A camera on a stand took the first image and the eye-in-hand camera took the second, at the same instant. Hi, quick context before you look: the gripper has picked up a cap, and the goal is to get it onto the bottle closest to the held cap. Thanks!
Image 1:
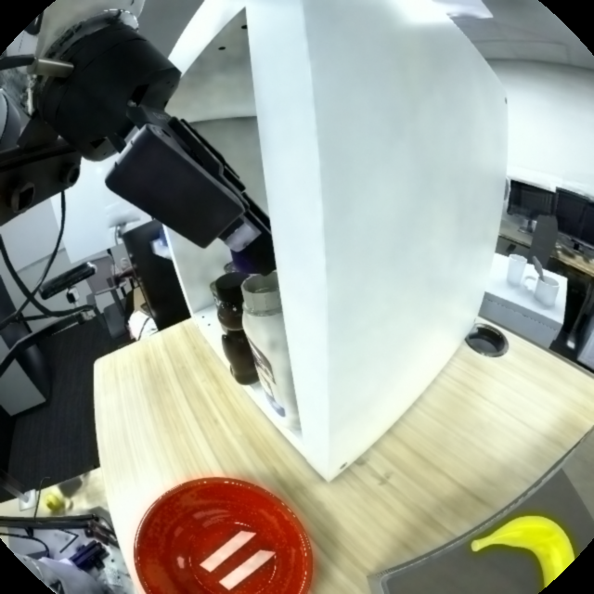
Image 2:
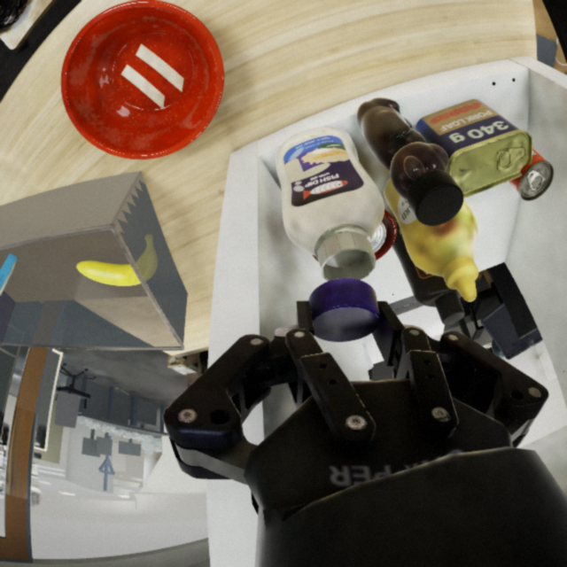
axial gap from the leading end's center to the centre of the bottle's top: 22.5 mm
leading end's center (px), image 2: [341, 300]

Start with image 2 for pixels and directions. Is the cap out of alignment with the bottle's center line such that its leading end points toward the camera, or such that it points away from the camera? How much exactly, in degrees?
away, 4 degrees

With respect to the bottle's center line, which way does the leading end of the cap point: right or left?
right

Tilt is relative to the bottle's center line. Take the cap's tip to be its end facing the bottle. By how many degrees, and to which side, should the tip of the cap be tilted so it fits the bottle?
5° to the left
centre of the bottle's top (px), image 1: [264, 282]
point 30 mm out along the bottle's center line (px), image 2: [359, 308]
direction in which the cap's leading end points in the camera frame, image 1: [0.10, 0.79, 0.60]
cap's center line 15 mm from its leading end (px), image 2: [344, 322]
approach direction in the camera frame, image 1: [0.09, 0.85, 0.52]
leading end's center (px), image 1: [262, 259]
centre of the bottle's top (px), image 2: [348, 267]
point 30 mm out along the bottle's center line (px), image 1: [258, 245]
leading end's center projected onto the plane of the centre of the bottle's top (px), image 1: [267, 287]

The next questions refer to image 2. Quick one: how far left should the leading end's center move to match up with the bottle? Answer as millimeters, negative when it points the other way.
-8.8
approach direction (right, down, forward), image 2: [-0.08, -0.80, 0.59]
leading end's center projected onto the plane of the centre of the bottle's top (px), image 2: [335, 270]

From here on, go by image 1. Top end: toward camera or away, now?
toward

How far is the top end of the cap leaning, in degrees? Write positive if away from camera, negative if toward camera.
-6°
